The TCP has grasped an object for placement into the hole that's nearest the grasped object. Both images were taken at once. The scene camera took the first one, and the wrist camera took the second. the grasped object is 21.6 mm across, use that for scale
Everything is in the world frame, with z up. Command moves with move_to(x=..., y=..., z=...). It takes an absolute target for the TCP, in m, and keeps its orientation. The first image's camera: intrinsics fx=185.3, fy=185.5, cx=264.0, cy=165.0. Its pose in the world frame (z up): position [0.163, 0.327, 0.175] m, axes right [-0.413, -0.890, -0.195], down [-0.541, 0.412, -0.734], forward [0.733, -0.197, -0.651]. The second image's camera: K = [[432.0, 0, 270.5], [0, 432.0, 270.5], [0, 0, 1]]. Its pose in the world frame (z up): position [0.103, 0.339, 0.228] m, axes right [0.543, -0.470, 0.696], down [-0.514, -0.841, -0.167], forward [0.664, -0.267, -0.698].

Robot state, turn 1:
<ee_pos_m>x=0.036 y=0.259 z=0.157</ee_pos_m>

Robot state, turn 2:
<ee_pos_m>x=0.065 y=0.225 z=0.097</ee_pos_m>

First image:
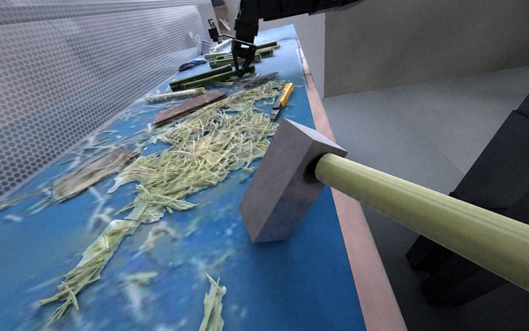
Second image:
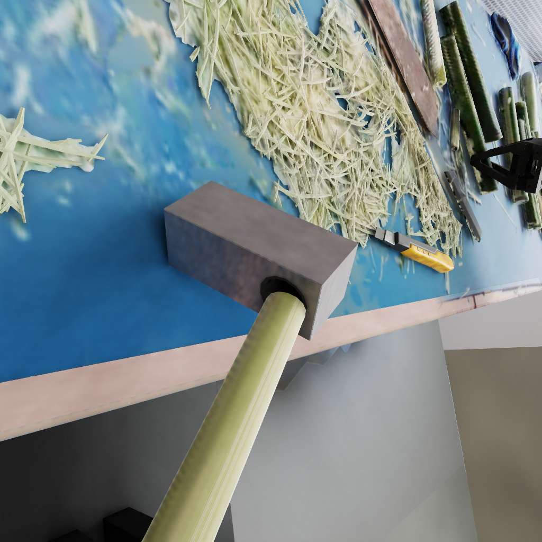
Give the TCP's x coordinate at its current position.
0.065
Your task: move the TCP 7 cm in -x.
move_to(x=-0.005, y=0.225, z=0.097)
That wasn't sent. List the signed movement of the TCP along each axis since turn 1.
x=0.029 y=-0.034 z=-0.060
